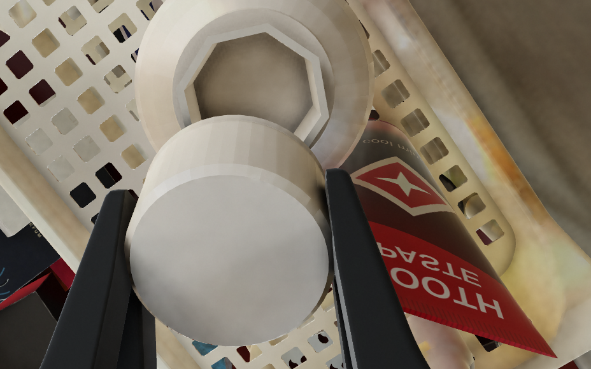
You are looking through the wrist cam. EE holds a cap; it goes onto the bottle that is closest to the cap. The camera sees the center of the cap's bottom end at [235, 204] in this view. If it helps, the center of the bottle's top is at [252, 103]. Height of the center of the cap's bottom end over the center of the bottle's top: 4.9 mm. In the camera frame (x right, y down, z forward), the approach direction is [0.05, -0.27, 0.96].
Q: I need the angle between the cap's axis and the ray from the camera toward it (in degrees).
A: 26°
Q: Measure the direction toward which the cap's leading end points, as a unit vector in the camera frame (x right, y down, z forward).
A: [0.07, -0.45, 0.89]
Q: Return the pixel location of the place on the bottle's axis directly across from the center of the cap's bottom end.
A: [252, 106]
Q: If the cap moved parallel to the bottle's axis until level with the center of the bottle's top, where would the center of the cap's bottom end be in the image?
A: [236, 197]
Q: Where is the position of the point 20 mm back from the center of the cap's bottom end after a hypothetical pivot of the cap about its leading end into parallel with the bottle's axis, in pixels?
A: [231, 236]
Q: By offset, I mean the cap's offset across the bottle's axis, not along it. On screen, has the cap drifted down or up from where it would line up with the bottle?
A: Down
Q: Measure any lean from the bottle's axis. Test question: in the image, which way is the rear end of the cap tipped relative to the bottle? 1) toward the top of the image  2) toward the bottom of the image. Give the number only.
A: 2
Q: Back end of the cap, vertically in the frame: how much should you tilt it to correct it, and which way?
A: 11°, up
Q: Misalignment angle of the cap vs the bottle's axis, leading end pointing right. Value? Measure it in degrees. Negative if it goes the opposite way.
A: 1
